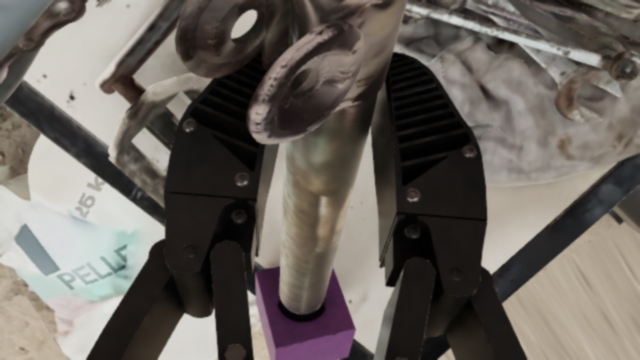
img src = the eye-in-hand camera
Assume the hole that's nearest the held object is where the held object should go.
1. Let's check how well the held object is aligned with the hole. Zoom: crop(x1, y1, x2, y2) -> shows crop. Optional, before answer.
crop(210, 150, 420, 360)
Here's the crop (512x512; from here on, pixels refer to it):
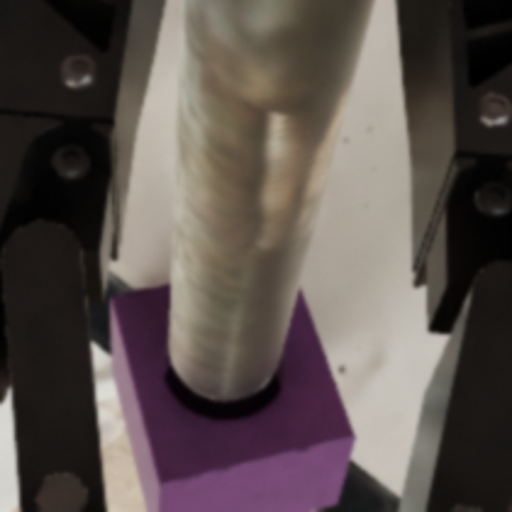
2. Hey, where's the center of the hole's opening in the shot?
(224, 362)
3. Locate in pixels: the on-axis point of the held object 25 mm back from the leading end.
(230, 311)
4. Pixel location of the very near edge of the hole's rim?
(218, 419)
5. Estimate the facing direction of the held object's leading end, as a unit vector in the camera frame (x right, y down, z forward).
[-0.07, 0.49, 0.87]
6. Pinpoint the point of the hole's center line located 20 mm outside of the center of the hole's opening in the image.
(229, 321)
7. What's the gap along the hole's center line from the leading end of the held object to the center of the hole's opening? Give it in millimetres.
11.1 mm
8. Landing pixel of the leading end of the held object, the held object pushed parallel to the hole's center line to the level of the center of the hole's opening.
(222, 368)
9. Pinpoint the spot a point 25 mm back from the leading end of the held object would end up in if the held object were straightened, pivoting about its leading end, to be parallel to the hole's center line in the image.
(231, 292)
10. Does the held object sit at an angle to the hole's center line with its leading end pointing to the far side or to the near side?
far side
